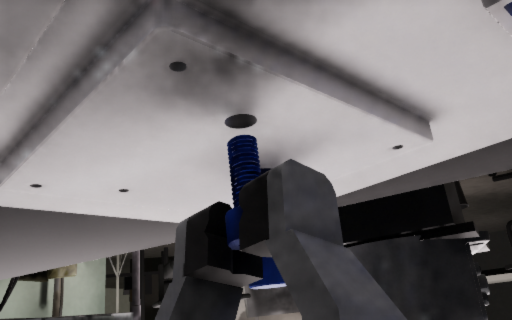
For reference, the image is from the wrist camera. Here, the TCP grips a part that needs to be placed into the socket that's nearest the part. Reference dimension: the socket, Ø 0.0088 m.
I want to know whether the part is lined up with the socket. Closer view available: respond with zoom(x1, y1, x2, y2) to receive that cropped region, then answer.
zoom(170, 80, 300, 210)
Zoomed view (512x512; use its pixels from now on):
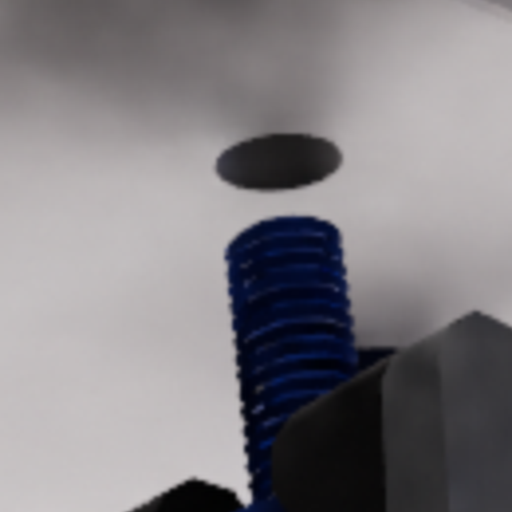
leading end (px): [282, 242]
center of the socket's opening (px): [278, 164]
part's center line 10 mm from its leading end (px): [298, 374]
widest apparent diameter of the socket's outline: 126 px
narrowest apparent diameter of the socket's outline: 55 px
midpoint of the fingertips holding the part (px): [315, 451]
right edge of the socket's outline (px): [341, 158]
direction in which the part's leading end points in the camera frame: [-0.12, -0.89, 0.44]
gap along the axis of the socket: 6.7 mm
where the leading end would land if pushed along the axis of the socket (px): [274, 153]
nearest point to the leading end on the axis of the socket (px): [287, 252]
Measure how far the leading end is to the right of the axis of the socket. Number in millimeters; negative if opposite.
-0.2
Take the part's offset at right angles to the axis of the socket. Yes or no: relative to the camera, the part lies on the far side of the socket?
No
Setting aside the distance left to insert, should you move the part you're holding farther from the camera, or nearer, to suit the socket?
Farther
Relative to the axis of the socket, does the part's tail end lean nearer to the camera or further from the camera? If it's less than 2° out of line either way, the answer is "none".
nearer
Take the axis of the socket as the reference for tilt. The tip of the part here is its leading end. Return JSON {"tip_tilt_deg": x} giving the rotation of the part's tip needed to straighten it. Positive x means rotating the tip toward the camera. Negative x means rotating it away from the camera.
{"tip_tilt_deg": 5}
